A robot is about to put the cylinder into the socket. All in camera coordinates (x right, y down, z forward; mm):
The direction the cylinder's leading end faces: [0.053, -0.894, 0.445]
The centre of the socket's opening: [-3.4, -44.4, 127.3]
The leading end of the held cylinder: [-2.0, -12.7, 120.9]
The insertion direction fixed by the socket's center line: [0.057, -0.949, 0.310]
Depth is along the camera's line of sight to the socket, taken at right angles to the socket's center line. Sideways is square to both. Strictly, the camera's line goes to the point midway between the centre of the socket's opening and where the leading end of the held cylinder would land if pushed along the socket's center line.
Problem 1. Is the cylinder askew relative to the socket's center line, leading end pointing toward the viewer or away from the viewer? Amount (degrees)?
Away, 8.4°

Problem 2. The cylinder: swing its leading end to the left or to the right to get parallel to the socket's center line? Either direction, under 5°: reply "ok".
ok

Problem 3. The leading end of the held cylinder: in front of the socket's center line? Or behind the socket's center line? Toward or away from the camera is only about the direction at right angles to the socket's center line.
Behind

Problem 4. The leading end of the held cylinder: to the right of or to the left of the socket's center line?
Right
